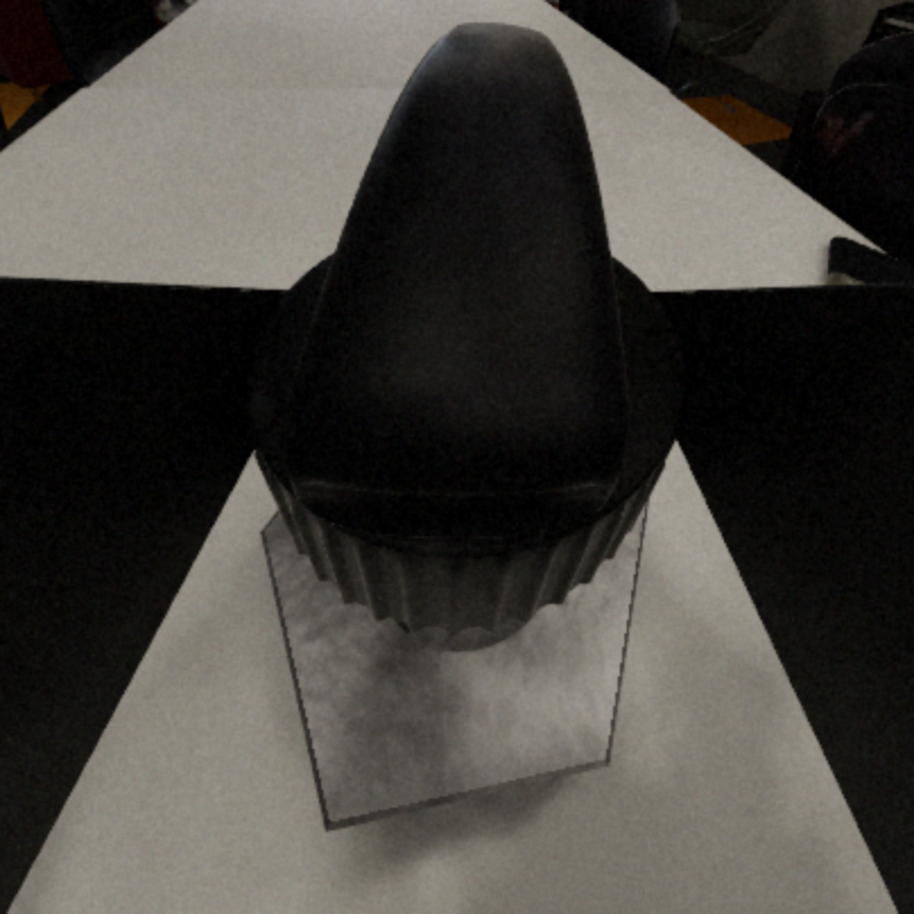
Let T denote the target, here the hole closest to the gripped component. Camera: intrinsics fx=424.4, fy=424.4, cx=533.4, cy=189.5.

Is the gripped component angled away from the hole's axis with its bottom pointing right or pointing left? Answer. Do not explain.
right

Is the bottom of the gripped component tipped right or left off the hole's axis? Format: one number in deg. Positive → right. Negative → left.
1.7

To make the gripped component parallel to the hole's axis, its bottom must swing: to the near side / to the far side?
far side

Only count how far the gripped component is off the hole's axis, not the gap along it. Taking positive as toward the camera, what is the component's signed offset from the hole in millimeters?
+15.3 mm

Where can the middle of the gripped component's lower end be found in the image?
(476, 396)

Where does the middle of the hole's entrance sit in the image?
(472, 508)

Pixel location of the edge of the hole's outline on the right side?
(568, 515)

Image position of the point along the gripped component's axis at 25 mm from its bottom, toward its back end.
(483, 297)

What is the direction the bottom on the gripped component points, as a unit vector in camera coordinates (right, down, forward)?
[-0.10, 0.89, 0.44]

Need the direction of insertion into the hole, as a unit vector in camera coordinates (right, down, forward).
[-0.13, 0.81, 0.57]

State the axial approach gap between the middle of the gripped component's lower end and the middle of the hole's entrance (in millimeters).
102.8 mm

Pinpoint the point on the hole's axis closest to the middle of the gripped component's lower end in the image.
(494, 332)
